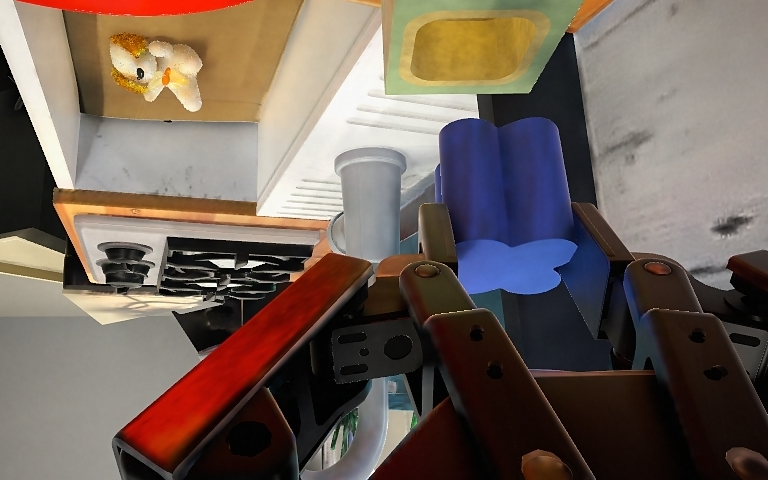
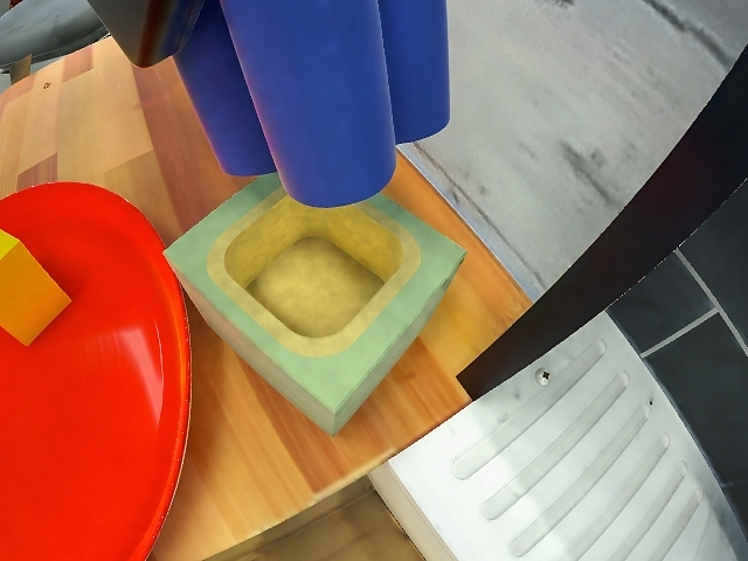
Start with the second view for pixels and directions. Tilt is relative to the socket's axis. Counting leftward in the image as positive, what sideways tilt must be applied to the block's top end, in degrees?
-13°

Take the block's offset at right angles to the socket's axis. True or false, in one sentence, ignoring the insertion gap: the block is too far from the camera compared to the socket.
True, it is too far from the camera.

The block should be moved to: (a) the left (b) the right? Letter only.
a

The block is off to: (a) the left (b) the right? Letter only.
b

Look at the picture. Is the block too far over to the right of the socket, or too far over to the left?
right

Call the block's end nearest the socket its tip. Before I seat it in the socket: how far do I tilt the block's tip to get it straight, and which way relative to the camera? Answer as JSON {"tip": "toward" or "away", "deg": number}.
{"tip": "away", "deg": 8}

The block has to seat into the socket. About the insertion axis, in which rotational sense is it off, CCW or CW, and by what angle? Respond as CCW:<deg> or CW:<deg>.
CCW:3
